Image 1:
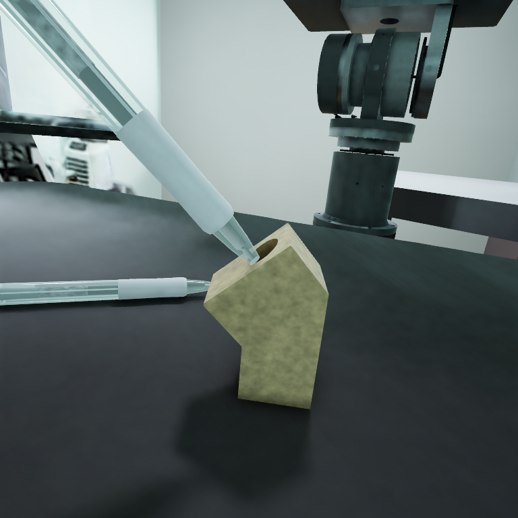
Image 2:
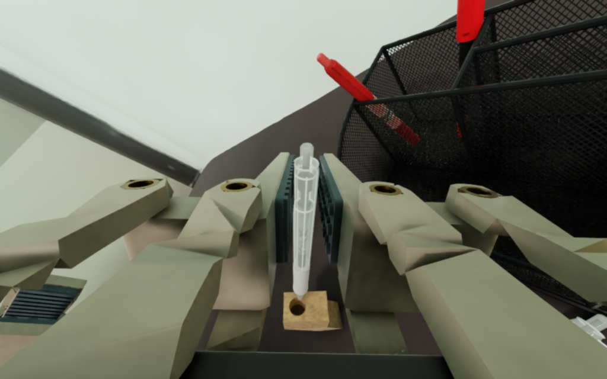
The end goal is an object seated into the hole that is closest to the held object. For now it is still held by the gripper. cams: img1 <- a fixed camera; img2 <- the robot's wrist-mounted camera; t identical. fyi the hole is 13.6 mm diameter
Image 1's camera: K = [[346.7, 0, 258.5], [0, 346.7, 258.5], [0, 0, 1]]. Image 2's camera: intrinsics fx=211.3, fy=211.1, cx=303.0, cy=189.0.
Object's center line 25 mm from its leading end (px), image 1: (204, 204)
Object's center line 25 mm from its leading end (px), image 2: (300, 284)
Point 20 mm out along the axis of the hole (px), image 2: (297, 297)
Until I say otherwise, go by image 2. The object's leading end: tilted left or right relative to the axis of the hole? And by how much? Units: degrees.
1 degree left
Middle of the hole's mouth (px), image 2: (297, 306)
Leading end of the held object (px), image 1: (254, 260)
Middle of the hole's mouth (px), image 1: (262, 251)
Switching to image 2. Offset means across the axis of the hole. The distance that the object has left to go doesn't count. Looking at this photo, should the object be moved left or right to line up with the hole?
It should be moved left.
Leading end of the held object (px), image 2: (300, 297)
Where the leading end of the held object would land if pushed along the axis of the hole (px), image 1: (256, 262)
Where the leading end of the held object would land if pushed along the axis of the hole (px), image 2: (300, 297)
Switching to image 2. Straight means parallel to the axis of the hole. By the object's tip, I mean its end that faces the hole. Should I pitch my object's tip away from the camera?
Yes.
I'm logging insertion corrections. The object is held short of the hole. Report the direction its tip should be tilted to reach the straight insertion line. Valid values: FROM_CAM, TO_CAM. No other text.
FROM_CAM
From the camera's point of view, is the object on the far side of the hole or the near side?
The far side
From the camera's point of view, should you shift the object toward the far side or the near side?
The near side
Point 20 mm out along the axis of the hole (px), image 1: (226, 206)
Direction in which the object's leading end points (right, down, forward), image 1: [0.62, 0.70, 0.35]
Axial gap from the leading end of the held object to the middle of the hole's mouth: 1.0 mm
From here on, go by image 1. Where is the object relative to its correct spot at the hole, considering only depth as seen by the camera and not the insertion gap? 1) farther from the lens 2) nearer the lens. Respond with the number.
2
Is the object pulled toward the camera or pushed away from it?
pulled
